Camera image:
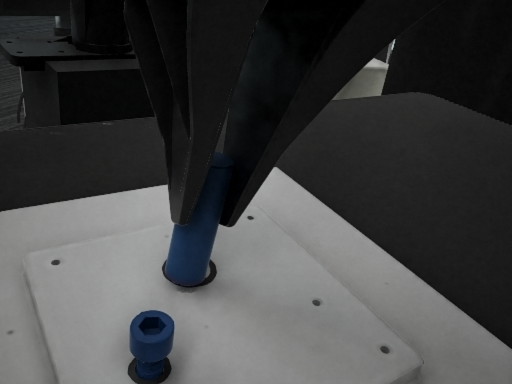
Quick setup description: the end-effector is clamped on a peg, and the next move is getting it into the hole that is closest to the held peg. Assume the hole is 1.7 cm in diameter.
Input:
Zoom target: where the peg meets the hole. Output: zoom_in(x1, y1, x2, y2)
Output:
zoom_in(60, 100, 300, 340)
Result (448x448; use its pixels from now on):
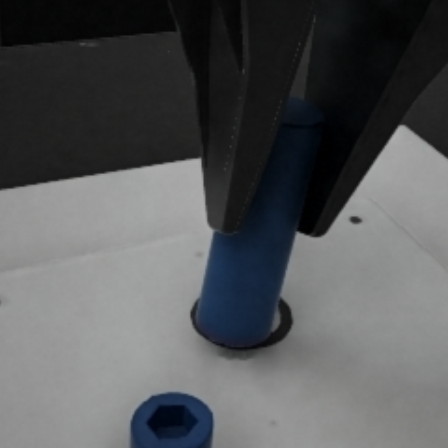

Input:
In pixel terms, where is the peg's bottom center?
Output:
(233, 324)

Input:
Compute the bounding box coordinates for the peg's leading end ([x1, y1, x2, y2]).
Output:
[195, 302, 270, 348]

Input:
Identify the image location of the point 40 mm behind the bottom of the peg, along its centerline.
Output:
(272, 154)

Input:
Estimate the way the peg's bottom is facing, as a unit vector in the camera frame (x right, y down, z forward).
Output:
[-0.25, 0.88, 0.39]

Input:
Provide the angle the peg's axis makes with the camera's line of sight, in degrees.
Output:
55°

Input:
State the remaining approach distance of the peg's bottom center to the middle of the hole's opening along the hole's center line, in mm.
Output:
2.0 mm

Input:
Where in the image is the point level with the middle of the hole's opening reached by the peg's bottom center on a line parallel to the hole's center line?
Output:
(232, 332)

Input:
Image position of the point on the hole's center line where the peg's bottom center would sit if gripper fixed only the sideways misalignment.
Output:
(242, 307)

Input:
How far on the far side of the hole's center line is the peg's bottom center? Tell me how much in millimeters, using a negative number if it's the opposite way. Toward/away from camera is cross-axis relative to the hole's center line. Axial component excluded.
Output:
-5.7

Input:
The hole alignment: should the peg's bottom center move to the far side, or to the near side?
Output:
Far side

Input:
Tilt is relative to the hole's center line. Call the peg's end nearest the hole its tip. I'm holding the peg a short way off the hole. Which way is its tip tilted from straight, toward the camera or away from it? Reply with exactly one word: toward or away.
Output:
toward

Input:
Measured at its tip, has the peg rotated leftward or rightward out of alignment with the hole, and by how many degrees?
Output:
Leftward, 6°

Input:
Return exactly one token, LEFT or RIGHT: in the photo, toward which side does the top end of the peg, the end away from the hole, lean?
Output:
RIGHT
